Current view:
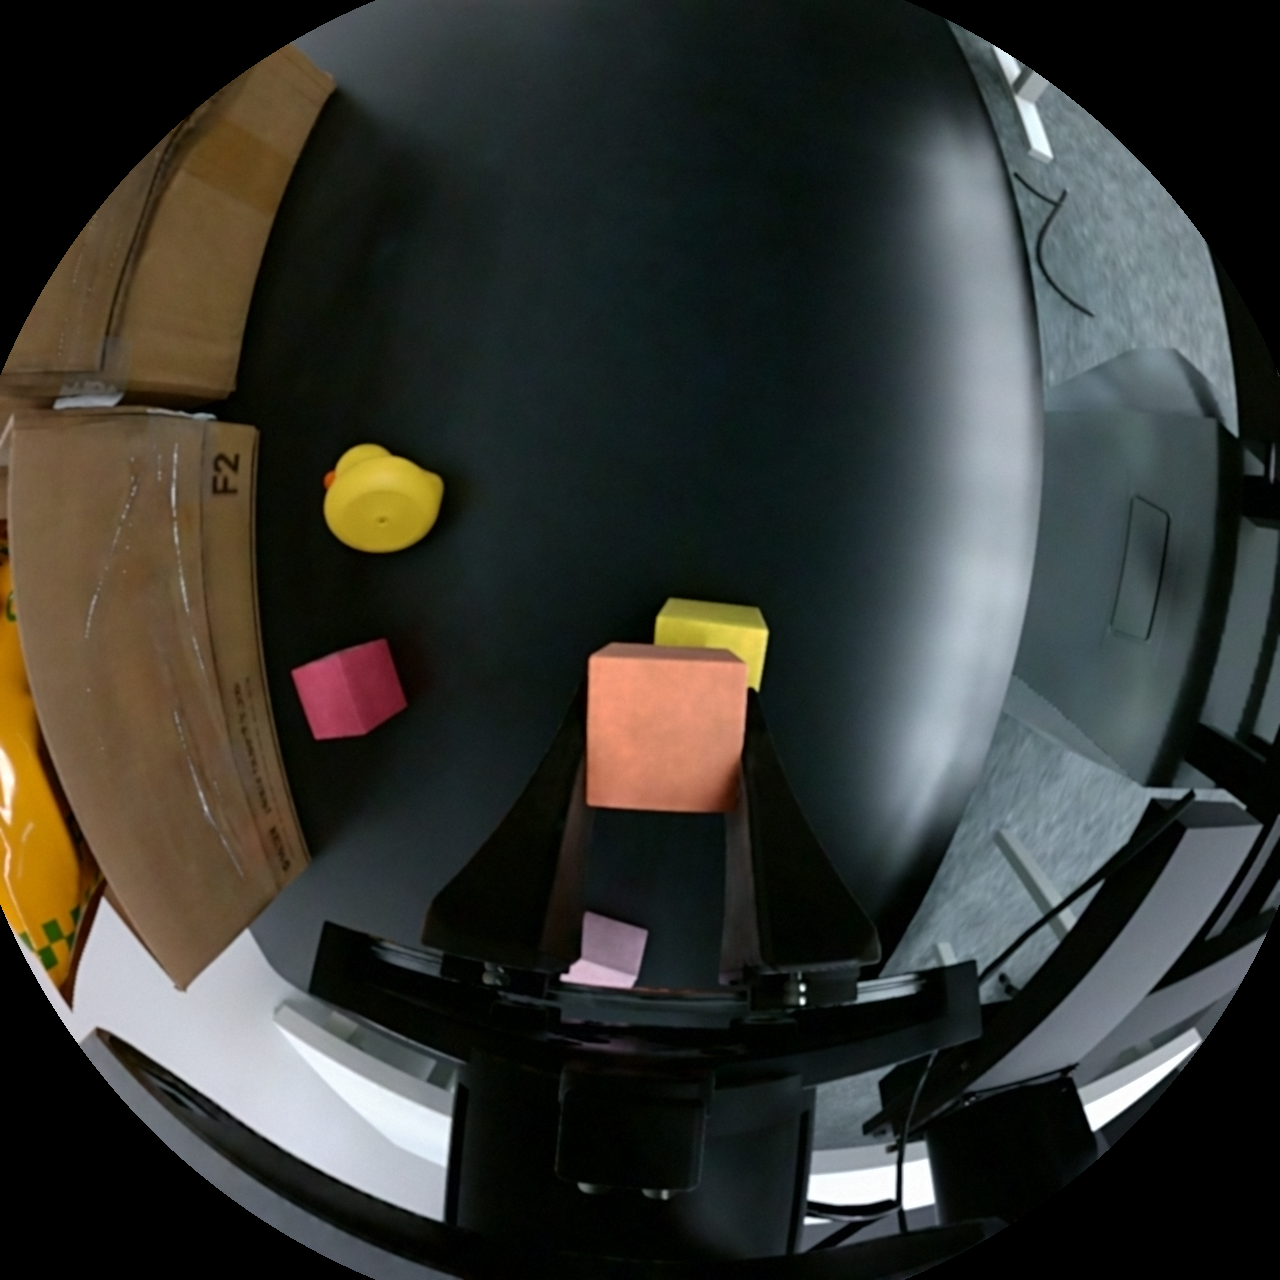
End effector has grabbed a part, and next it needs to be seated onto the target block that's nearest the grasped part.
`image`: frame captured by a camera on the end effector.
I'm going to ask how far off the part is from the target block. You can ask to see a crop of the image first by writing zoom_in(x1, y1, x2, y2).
zoom_in(520, 620, 790, 890)
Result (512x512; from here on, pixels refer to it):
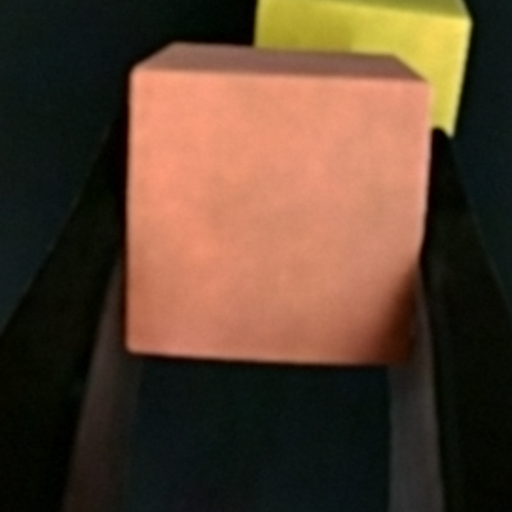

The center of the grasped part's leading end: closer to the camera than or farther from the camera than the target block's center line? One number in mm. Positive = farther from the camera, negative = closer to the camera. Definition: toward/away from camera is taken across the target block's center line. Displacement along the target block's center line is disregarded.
7

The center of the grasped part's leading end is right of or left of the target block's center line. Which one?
left

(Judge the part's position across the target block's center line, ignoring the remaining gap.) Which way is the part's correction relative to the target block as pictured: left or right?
Right

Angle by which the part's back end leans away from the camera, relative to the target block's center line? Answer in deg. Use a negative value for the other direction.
-11

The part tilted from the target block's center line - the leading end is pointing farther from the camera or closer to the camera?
farther

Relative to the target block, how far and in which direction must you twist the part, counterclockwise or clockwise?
Twist it 4° clockwise.

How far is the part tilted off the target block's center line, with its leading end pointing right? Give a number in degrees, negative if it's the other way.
-4

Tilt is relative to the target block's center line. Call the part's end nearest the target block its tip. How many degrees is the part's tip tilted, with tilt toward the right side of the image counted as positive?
-4°

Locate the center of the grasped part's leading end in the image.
(278, 162)

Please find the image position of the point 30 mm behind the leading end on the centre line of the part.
(276, 214)

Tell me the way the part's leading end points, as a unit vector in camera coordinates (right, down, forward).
[0.06, -0.08, 1.00]

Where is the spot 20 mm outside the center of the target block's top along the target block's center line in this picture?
(346, 150)

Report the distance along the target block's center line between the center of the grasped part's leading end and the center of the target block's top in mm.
14 mm

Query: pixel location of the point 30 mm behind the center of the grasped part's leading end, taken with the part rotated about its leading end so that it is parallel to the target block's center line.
(251, 253)

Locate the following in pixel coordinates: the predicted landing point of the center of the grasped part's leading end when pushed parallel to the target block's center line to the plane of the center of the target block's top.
(287, 131)
